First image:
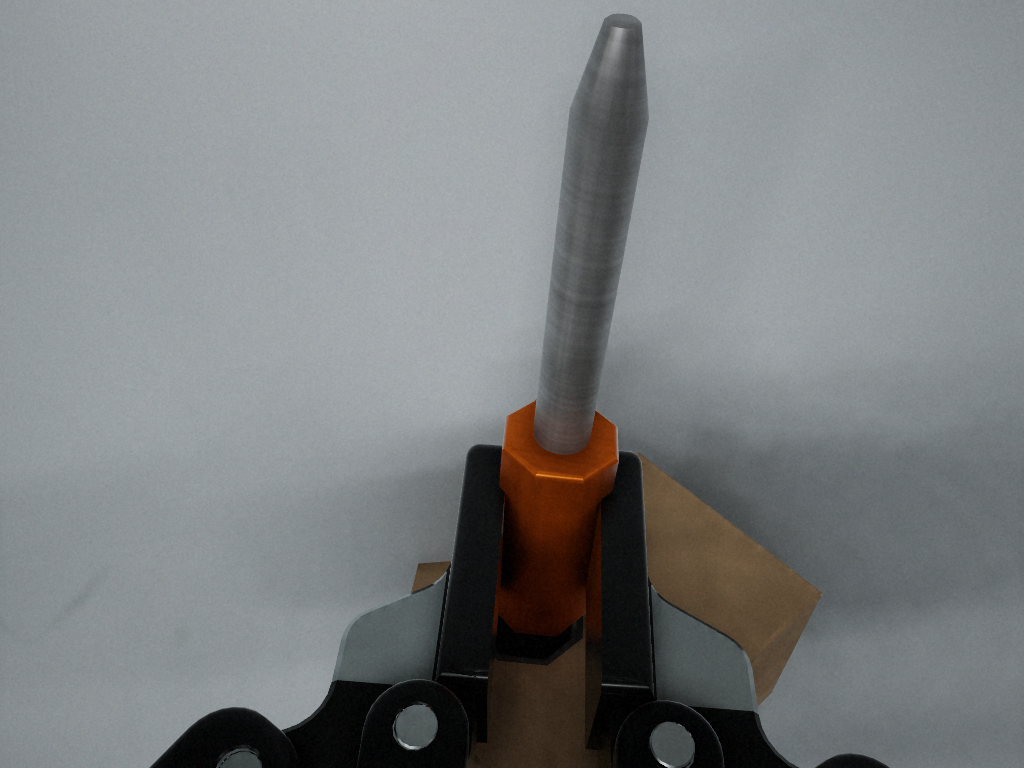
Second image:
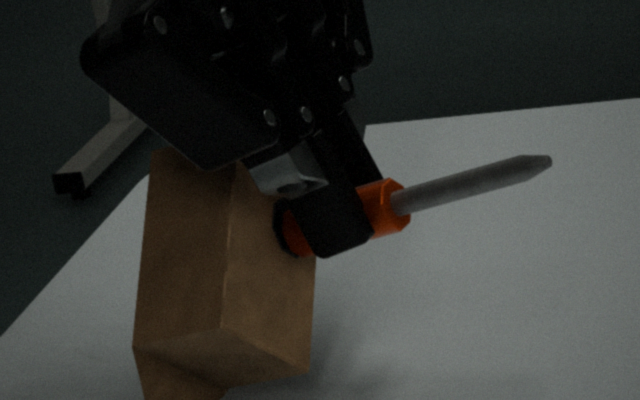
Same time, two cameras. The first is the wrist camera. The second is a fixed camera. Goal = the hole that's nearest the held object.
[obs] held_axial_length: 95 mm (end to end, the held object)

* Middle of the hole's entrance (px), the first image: [526, 611]
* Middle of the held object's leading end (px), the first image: [537, 595]
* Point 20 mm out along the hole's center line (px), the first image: [535, 537]
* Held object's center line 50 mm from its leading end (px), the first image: [569, 379]
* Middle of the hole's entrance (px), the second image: [290, 226]
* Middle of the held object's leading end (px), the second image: [296, 232]
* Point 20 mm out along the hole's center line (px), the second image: [341, 214]
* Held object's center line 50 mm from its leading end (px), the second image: [424, 196]
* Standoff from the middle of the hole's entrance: 2.2 mm
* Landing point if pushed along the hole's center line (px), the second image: [290, 233]
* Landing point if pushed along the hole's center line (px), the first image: [536, 603]

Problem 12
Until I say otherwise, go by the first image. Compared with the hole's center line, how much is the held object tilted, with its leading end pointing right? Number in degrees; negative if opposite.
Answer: 0

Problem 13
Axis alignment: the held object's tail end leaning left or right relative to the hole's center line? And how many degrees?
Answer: 0°

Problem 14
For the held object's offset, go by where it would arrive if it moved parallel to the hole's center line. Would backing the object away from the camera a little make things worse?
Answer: Yes

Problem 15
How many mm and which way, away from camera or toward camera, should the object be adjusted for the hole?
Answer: 1.9 mm toward the camera.

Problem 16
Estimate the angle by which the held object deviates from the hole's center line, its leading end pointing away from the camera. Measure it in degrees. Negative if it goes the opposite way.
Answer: 2

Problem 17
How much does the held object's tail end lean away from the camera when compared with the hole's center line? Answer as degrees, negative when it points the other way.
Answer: -2

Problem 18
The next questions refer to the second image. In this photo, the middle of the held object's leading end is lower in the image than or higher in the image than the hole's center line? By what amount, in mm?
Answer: Lower, 2.2 mm

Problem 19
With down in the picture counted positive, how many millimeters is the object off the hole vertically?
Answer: 2.2 mm
